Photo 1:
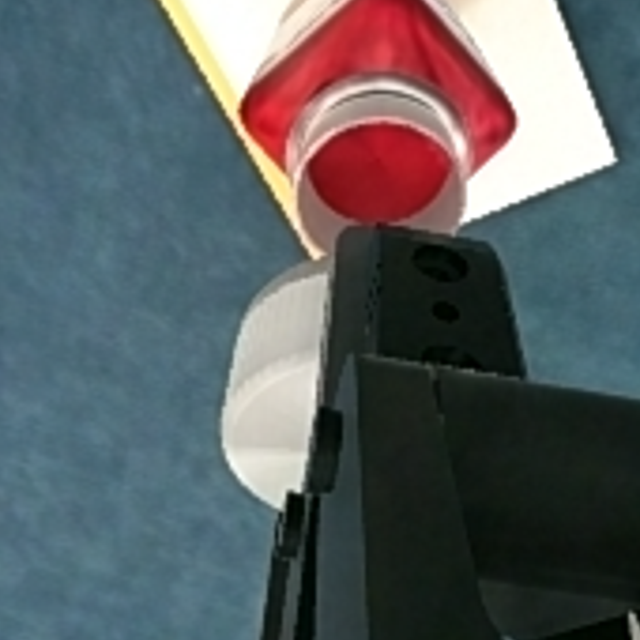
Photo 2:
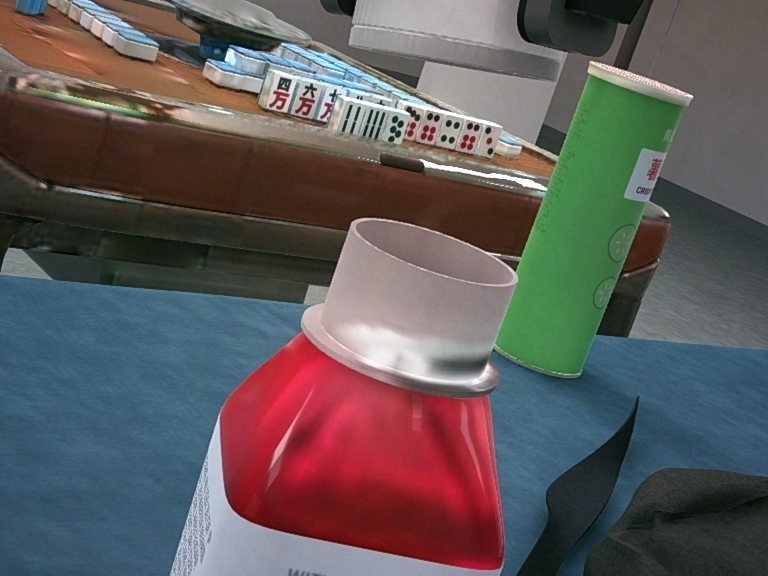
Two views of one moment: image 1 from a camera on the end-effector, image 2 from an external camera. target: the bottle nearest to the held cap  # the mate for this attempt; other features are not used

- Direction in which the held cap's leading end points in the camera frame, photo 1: [0.04, -0.56, 0.83]
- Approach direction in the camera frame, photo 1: [0.03, -0.40, 0.92]
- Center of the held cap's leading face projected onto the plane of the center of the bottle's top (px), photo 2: (396, 229)
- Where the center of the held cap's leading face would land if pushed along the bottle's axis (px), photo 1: (366, 247)
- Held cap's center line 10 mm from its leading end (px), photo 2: (461, 11)
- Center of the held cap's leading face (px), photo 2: (452, 64)
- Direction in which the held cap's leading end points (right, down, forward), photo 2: [-0.17, 0.97, 0.16]
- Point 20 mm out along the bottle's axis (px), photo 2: (468, 152)
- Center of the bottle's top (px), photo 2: (435, 250)
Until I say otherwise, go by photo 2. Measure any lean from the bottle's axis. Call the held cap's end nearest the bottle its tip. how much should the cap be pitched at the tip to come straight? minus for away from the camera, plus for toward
-6°
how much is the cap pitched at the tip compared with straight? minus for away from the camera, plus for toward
+6°
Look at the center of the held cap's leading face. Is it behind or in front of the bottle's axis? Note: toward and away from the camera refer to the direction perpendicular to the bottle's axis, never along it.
Behind
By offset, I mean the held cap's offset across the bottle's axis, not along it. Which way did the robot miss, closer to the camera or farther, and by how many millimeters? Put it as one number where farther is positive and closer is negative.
+6.9 mm
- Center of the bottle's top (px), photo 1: (379, 199)
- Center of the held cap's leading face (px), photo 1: (367, 348)
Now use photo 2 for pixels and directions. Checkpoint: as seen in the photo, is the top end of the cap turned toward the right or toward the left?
left
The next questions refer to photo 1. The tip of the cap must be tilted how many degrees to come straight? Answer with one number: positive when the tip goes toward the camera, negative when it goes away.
-10°
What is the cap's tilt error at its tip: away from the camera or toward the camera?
The tip is off by 10° toward the camera.
